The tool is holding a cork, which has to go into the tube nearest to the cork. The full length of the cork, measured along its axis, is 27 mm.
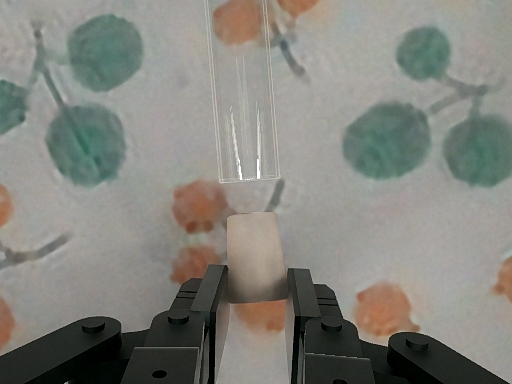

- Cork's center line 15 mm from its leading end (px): (255, 262)
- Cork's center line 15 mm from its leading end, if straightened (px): (255, 261)

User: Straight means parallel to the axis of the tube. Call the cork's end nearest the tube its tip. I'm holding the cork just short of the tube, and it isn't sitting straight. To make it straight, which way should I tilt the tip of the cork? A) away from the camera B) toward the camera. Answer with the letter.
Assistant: B

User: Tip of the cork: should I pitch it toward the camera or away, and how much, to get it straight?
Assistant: Toward, 11°
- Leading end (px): (251, 215)
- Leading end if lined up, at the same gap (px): (252, 215)
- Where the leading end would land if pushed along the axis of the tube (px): (249, 180)
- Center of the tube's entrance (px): (249, 180)
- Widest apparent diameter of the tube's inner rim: 54 px
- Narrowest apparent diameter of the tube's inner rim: 0 px
